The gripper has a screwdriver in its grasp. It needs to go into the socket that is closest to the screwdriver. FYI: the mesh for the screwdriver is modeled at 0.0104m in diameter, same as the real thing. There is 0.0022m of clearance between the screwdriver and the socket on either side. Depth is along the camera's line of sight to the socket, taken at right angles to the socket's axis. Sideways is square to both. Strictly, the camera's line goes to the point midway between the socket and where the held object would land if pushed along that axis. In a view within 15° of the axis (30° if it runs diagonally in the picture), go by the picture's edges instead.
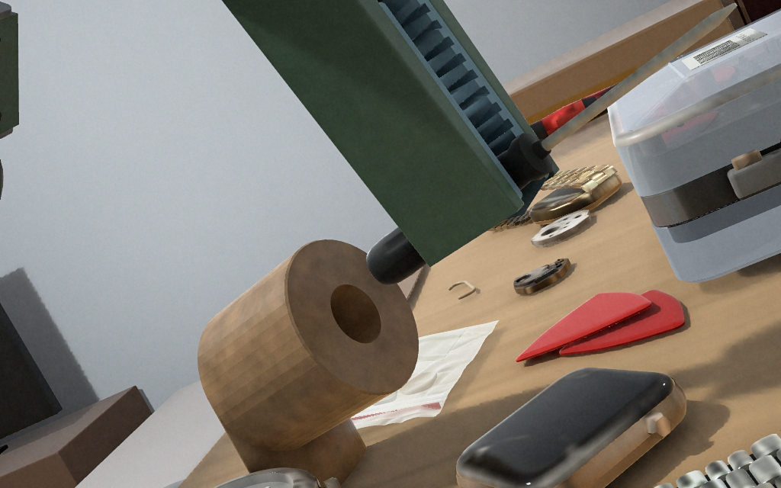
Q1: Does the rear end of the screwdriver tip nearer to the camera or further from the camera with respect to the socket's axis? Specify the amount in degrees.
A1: 1 degree nearer

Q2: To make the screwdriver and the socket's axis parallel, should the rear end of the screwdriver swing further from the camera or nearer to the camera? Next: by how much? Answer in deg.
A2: 1 degree further

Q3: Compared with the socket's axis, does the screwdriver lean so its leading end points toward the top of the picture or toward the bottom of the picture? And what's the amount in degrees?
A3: 1 degree down

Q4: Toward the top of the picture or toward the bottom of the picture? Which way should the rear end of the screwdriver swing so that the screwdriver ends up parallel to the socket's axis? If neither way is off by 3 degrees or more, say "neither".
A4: neither

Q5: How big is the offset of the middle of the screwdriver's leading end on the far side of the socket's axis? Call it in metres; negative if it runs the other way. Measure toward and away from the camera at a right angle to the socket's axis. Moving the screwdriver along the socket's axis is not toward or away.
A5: +0.0027

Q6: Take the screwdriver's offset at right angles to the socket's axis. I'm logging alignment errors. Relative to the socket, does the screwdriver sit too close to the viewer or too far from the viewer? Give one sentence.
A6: It sits too far from the viewer.
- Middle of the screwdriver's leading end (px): (379, 269)
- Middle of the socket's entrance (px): (356, 313)
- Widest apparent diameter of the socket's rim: 65 px
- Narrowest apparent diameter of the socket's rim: 42 px
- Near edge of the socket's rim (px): (338, 326)
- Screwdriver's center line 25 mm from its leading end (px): (455, 212)
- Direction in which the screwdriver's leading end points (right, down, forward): [-0.63, 0.49, 0.60]
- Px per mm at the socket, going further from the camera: 2.8
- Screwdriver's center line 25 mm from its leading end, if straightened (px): (458, 213)
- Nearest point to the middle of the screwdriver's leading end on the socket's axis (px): (386, 292)
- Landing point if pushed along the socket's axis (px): (349, 290)
